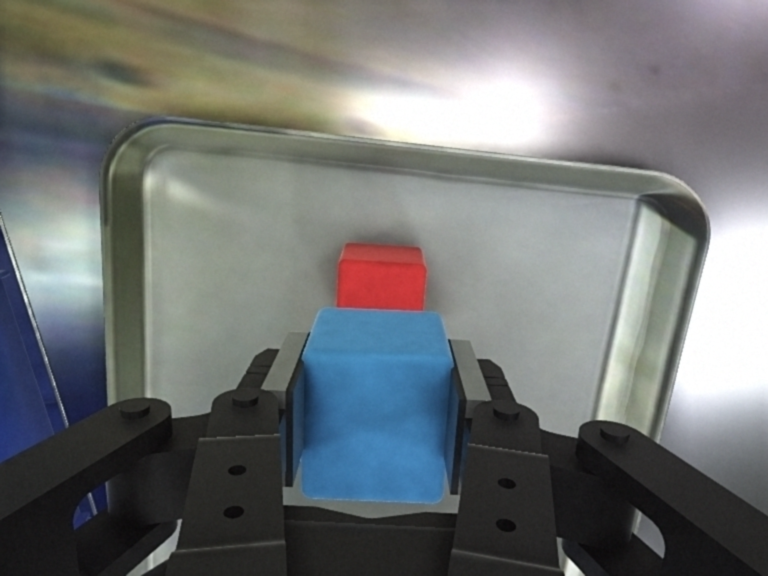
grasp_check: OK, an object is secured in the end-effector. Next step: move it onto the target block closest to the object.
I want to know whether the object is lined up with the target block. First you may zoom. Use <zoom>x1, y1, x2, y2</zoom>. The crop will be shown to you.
<zoom>190, 110, 530, 450</zoom>
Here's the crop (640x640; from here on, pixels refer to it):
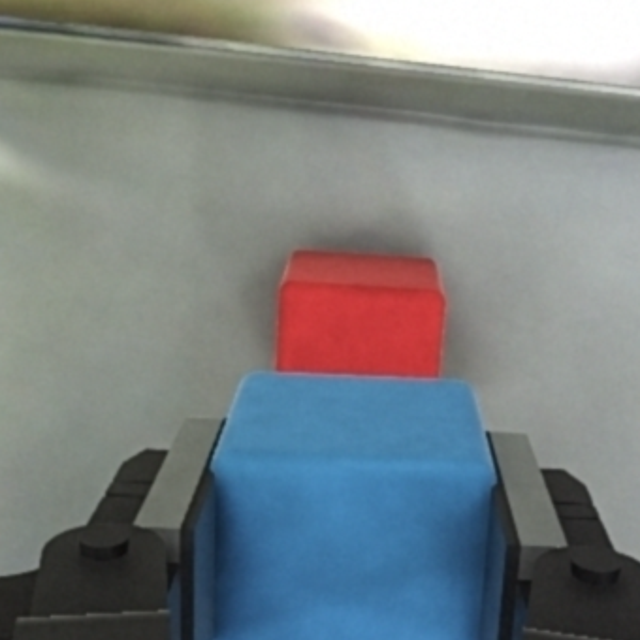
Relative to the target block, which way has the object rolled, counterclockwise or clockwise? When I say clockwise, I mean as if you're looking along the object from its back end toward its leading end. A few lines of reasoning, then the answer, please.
Across its leading end, its midline runs from (242, 486) to (464, 495)
Matched to the target block, that would run from (242, 483) to (464, 498)
So it's rolled about 2° counterclockwise
Answer: counterclockwise
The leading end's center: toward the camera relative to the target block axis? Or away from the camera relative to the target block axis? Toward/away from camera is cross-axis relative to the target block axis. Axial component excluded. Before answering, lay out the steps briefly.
Leading end at (353, 490), target block at (357, 377)
Gap along the axis ≈ 75.4 mm
Pushed straight on, it lands at (358, 345)
Its miss has a component of 31.9 px toward the camera
Scale that way ≈ 4.4 px/mm
Offset = 31.9 / 4.4 = 7.2 mm
Answer: toward
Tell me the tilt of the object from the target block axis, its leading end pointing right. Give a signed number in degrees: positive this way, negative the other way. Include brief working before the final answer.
Leading end at (353, 490)
30 mm back along its center line: (348, 588)
If it were straight, that would be at (349, 589)
The difference has a component of 1.1 px left
At about 7.93 px/mm, that's 1.1 / 7.93 = 0.1 mm
Its back end leans asin(0.1 / 30) = 0° that way
Answer: 0
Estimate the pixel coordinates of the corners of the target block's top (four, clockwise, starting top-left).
(280, 284), (445, 295), (430, 465), (272, 455)
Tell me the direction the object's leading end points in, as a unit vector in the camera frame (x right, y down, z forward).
[0.01, -0.28, 0.96]
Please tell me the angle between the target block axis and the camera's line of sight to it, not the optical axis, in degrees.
19
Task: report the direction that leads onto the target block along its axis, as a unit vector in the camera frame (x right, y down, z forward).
[0.01, -0.28, 0.96]
